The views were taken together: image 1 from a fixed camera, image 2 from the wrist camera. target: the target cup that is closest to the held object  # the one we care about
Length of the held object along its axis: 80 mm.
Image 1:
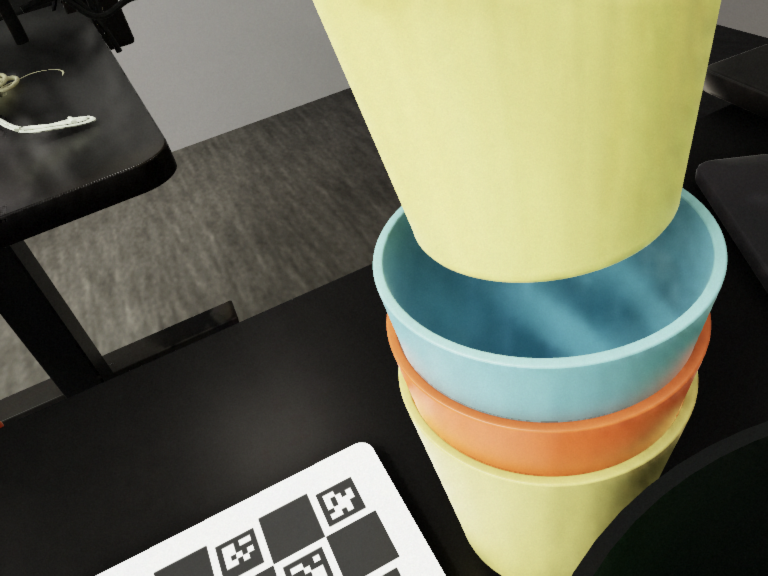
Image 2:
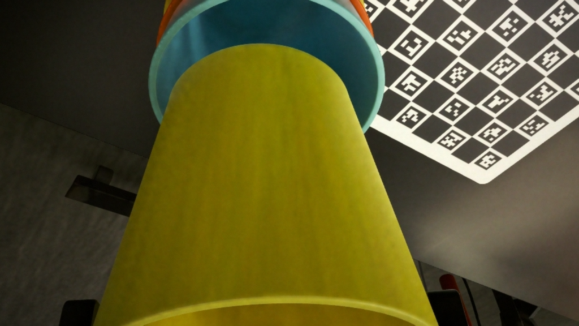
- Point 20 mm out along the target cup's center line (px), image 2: (271, 138)
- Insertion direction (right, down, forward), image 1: [0.17, 0.75, 0.64]
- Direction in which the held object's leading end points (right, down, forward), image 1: [0.25, 0.77, 0.59]
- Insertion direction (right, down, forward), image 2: [-0.07, -0.72, 0.70]
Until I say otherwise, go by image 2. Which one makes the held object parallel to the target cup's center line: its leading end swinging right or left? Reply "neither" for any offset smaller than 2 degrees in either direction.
neither
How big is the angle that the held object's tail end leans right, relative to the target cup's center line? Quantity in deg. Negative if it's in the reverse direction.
-1
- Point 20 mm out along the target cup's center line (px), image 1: (536, 163)
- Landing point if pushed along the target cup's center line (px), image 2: (259, 99)
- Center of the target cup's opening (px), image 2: (268, 97)
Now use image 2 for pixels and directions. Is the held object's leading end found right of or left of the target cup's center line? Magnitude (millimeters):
Left, 3.1 mm
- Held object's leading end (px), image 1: (538, 207)
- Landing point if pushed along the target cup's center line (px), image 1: (539, 231)
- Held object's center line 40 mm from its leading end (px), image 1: (518, 28)
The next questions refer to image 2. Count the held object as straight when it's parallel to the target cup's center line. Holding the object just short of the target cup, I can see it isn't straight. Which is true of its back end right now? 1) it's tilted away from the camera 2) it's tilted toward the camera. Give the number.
1
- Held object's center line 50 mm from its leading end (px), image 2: (264, 250)
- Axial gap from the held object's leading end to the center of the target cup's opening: 6.8 mm
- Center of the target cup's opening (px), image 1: (537, 239)
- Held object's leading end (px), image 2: (260, 112)
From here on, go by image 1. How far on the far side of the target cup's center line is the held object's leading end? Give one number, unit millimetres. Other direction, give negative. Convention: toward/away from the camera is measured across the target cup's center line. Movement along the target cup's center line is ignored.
3.1
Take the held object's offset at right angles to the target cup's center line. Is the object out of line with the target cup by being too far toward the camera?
No
